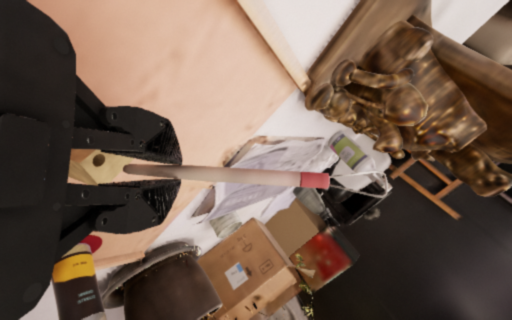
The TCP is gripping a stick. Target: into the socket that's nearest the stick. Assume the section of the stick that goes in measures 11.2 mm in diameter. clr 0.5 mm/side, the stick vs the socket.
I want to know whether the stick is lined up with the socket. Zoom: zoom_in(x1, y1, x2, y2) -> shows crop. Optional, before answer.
zoom_in(60, 110, 170, 220)
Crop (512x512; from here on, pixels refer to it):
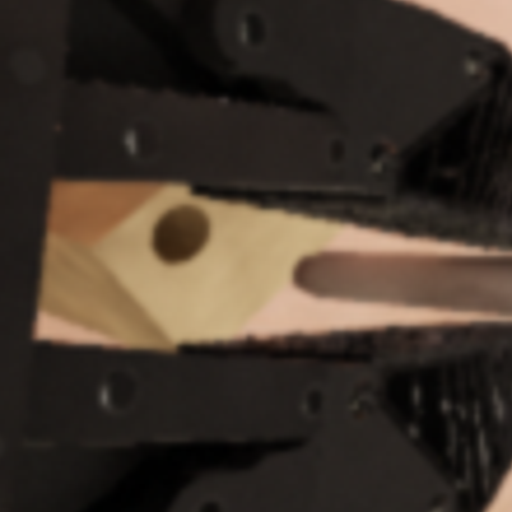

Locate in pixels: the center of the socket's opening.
[181, 234]

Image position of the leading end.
[303, 273]

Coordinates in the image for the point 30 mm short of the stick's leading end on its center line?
[462, 283]

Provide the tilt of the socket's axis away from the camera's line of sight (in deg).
43 degrees

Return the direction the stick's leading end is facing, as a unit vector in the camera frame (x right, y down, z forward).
[-1.00, -0.05, 0.07]

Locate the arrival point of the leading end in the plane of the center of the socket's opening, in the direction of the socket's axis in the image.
[171, 227]

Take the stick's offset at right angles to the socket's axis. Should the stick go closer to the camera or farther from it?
Farther

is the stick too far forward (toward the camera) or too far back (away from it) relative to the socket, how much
too far forward, 3 mm

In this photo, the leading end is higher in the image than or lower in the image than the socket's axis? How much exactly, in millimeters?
Higher, 1 mm

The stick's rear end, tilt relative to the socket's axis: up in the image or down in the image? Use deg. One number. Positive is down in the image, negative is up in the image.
-15

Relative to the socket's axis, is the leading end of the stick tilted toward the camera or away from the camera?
Toward

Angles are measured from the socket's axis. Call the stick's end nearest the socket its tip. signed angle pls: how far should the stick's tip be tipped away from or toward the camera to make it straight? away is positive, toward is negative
+7°

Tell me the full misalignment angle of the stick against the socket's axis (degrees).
16 degrees
